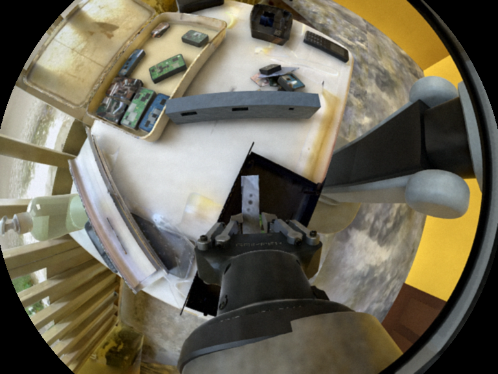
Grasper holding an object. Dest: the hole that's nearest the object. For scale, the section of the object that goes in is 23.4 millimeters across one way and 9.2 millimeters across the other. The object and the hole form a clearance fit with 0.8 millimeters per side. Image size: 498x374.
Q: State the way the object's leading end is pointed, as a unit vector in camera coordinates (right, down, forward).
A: [-0.05, -0.99, 0.11]
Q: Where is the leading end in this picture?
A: (250,175)
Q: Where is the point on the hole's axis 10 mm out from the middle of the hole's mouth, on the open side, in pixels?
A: (240,115)
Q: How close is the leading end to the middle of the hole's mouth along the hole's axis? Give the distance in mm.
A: 100.1 mm
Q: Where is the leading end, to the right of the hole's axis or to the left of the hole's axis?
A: Right
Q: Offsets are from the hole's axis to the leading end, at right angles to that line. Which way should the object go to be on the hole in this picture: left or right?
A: left
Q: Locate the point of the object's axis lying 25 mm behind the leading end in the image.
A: (250,194)
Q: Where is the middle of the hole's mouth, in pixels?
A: (240,109)
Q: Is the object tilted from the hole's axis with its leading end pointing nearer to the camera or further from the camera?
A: Further
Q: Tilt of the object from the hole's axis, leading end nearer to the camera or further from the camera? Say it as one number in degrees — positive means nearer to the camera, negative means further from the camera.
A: -5.8
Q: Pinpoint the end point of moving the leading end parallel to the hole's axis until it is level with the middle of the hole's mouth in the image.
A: (245,107)
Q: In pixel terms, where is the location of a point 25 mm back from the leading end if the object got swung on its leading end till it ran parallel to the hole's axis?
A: (251,194)
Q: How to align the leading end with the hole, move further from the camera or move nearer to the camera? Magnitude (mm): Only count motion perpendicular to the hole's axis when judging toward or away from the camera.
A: Unclear from this view: probably between 3.0 mm nearer and 12.0 mm further. I'd look again from closer, or from another side.
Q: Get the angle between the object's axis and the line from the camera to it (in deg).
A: 80.1°
